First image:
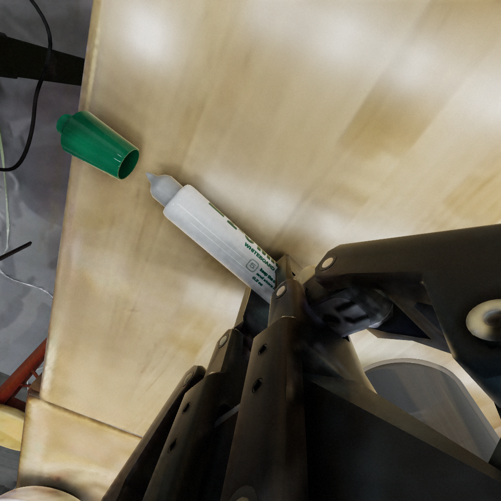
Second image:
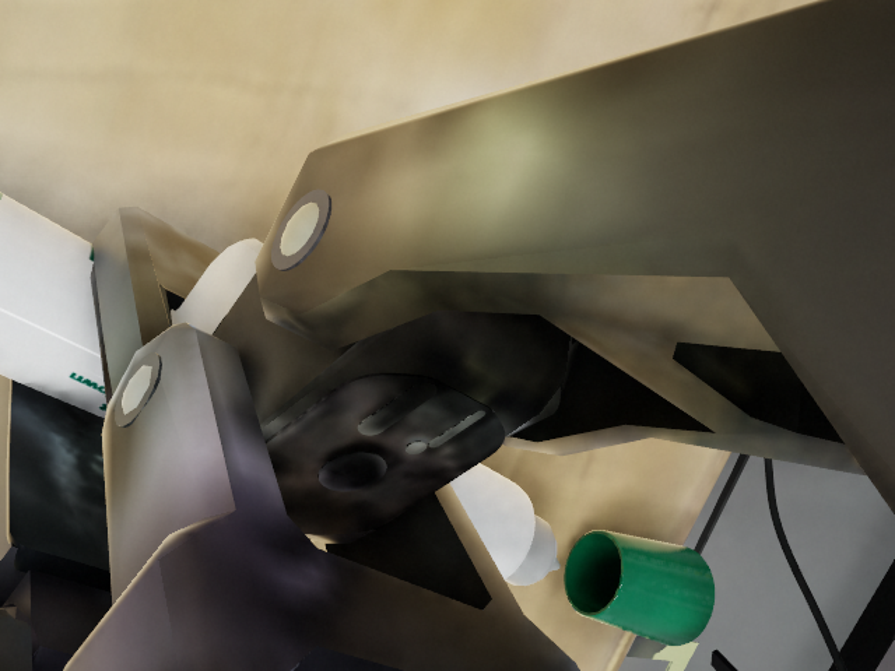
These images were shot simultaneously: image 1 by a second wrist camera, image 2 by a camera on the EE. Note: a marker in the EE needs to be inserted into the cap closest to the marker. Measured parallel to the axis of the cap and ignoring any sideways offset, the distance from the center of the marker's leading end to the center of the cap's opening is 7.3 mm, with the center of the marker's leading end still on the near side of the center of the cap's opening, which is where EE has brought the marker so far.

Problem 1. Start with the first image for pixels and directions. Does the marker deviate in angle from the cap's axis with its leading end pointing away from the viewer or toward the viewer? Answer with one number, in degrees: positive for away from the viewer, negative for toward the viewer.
-3
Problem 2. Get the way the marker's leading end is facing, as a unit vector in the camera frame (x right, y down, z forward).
[-0.72, -0.64, -0.25]
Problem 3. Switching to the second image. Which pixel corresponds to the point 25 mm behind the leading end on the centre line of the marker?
(455, 514)
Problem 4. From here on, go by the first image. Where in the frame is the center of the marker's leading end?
(146, 172)
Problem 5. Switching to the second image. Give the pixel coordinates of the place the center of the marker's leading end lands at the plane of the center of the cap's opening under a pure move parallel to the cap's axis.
(588, 574)
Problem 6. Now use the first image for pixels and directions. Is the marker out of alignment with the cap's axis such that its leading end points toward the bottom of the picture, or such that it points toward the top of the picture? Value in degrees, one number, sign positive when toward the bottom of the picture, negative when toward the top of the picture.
-9
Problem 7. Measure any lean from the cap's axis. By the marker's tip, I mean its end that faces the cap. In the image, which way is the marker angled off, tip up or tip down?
Tip up
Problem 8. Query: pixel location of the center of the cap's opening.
(128, 164)
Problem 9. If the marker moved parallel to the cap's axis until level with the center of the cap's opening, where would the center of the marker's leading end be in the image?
(130, 162)
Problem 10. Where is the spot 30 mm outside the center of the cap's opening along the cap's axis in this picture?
(192, 205)
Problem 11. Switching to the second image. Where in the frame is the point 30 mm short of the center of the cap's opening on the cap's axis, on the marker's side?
(454, 535)
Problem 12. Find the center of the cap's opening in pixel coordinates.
(592, 572)
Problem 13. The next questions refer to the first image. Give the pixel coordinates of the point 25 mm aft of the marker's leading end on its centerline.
(193, 213)
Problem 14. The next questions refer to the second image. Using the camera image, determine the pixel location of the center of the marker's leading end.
(557, 566)
